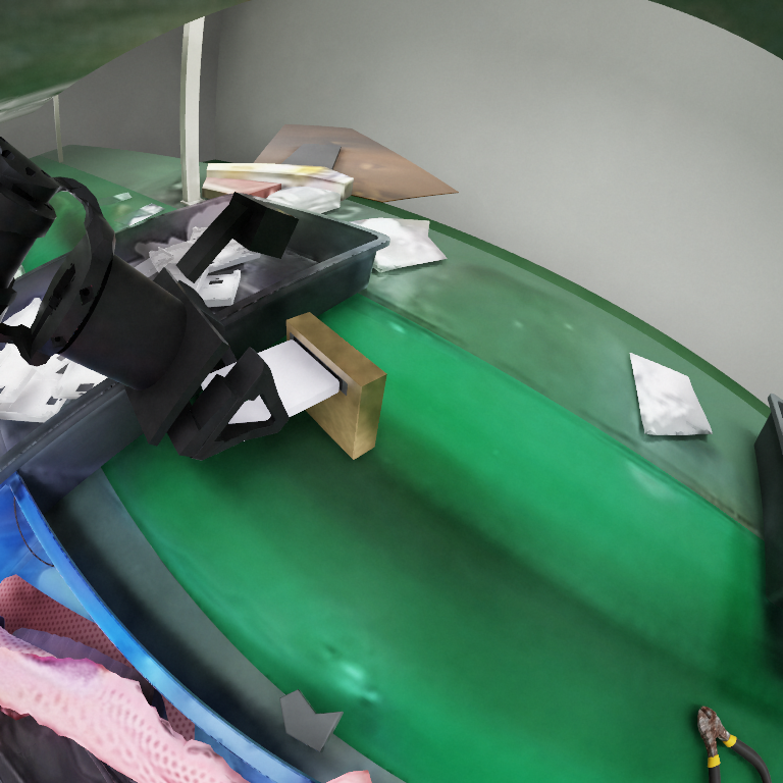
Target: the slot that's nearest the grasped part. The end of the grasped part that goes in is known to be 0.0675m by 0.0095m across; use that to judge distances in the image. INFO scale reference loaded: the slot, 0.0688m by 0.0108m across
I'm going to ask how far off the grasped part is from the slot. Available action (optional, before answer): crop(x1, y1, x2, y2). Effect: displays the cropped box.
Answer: crop(270, 320, 380, 430)
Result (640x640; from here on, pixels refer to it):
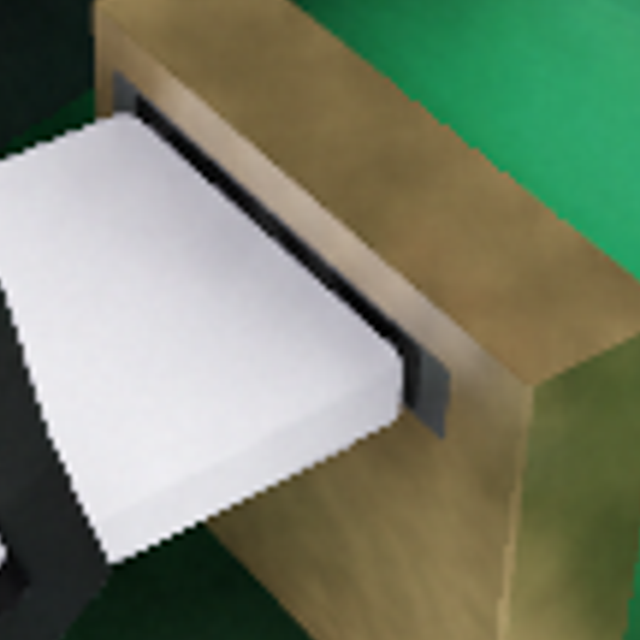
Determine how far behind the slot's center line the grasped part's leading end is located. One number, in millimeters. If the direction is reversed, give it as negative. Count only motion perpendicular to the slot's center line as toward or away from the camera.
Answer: 2
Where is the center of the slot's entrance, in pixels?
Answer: (266, 242)
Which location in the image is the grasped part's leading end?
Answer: (261, 252)
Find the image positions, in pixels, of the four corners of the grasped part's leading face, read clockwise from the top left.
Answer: (132, 110), (409, 358), (405, 411), (134, 161)
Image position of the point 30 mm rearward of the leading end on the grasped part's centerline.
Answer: (77, 336)
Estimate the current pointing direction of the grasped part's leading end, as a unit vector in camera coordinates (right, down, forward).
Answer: [0.72, -0.40, 0.57]
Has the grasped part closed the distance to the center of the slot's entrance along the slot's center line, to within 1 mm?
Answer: yes
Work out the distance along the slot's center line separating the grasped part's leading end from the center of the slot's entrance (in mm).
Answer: 1 mm
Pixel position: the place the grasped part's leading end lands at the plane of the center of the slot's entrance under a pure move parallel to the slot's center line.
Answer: (265, 251)
